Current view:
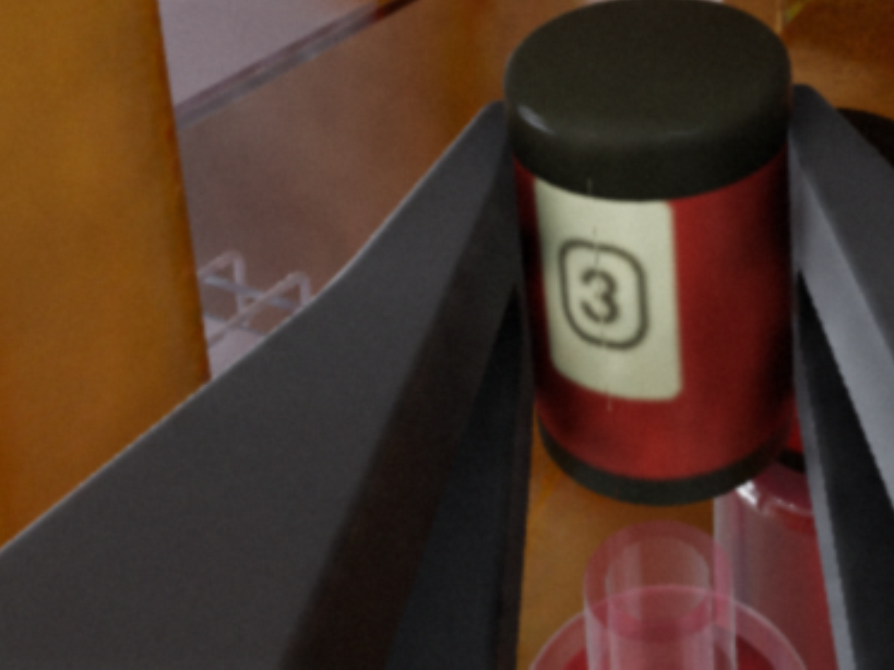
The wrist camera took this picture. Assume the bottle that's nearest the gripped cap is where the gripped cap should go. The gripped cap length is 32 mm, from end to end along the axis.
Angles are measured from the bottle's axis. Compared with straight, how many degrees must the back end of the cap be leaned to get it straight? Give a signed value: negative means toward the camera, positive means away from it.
+3°
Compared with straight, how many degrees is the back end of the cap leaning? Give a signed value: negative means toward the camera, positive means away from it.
-3°
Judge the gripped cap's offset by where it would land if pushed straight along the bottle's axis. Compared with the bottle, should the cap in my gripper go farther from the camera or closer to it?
It should go farther from the camera.
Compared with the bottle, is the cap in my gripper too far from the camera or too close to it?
It's too close to the camera.
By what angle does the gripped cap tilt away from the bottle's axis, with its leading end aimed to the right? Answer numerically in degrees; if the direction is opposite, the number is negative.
0
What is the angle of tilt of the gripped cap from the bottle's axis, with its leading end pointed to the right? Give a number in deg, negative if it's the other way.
0
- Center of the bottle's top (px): (657, 578)
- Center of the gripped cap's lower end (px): (666, 400)
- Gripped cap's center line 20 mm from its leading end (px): (654, 189)
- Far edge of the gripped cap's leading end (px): (661, 312)
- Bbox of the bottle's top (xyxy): [583, 519, 733, 643]
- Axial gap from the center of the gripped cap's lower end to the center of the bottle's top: 19 mm
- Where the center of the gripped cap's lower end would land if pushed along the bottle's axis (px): (676, 591)
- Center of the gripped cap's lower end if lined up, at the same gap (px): (647, 388)
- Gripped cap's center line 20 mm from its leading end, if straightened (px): (655, 181)
